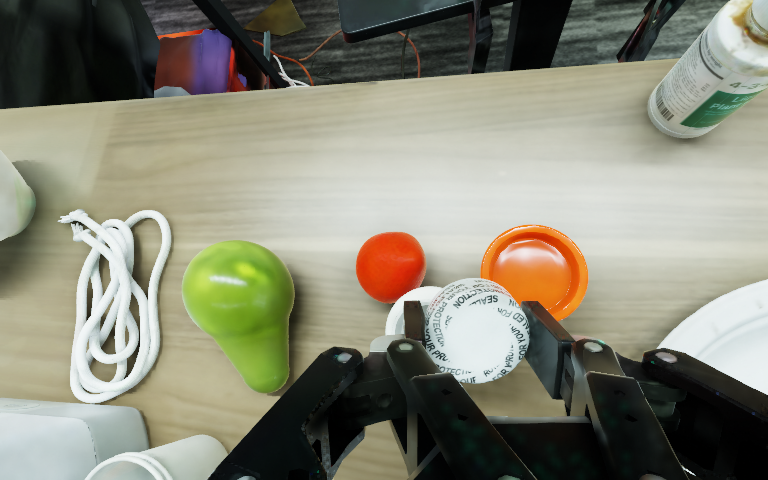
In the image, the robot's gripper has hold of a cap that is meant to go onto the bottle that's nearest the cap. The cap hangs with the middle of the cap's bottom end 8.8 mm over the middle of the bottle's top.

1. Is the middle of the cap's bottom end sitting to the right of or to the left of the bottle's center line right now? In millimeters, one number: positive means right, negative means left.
19.9
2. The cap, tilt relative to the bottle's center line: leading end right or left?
Left
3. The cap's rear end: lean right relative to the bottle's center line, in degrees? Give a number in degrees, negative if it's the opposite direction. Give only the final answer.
8
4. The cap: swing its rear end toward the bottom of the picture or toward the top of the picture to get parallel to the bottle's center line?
Up
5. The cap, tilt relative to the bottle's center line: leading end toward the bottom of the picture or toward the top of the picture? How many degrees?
Up, 26°
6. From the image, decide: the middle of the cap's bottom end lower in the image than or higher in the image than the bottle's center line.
Higher
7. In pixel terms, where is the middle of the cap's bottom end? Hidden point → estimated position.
[471, 319]
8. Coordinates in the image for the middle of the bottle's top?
[426, 334]
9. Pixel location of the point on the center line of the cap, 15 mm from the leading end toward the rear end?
[478, 337]
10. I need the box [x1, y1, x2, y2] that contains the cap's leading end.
[425, 277, 517, 359]
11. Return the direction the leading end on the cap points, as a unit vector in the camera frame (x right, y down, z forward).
[0.04, -0.27, 0.96]
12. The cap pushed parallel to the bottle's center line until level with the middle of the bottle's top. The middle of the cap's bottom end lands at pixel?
[471, 319]
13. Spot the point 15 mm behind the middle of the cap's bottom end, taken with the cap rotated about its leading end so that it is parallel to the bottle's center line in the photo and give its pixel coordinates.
[471, 320]
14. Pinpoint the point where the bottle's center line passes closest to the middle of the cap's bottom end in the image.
[424, 335]
